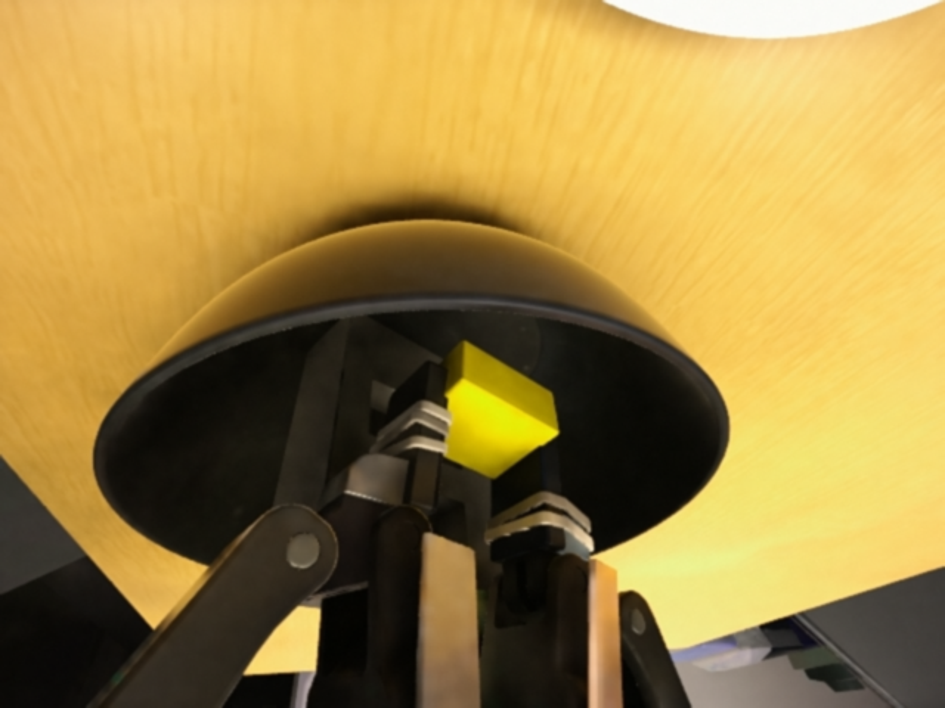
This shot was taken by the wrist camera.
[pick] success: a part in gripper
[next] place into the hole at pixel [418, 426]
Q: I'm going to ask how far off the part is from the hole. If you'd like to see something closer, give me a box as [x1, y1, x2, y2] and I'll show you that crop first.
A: [280, 340, 570, 630]
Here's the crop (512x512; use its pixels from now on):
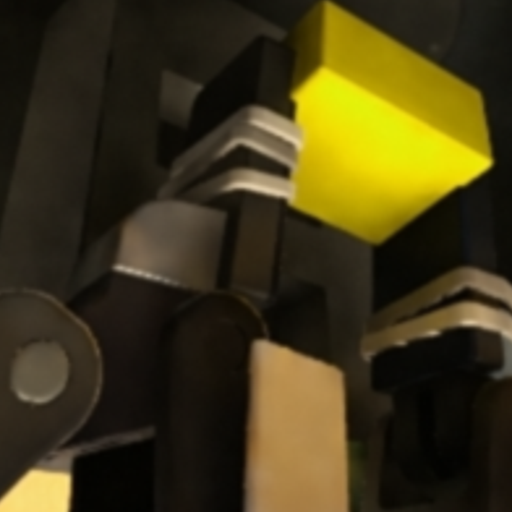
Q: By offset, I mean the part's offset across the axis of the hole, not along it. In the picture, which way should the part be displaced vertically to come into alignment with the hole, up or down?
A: Up
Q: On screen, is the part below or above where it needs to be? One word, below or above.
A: below
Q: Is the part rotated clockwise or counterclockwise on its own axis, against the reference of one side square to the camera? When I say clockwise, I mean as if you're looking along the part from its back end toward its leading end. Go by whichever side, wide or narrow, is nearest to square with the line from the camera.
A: Counterclockwise
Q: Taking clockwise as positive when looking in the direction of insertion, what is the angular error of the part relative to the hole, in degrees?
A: 8°
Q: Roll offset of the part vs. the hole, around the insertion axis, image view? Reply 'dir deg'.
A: cw 8
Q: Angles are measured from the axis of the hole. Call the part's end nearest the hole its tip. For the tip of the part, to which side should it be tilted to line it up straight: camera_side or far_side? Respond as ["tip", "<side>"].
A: ["tip", "camera_side"]
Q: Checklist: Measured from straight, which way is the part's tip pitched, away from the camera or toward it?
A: The tip is pitched 3° away from the camera.
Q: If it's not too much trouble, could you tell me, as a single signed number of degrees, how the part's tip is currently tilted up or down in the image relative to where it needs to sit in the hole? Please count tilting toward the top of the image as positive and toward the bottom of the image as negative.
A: -6°
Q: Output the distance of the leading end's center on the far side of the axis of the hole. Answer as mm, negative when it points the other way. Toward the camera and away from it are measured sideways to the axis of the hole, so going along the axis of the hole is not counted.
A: -8
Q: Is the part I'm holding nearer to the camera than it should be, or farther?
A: It's nearer than it should be.
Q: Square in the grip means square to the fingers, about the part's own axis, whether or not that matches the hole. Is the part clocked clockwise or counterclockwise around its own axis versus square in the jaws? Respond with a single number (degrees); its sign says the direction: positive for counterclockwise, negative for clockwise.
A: -5
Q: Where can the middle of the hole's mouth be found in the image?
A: (244, 151)
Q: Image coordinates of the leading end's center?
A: (302, 173)
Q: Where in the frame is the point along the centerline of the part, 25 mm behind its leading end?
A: (400, 91)
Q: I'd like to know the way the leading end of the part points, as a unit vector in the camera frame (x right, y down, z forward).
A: [-0.61, 0.59, 0.53]
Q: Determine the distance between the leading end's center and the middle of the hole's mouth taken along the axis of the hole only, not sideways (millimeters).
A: 15 mm
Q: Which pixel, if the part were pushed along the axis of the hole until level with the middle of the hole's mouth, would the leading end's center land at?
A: (245, 209)
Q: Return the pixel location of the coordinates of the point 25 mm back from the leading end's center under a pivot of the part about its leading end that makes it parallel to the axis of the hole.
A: (414, 102)
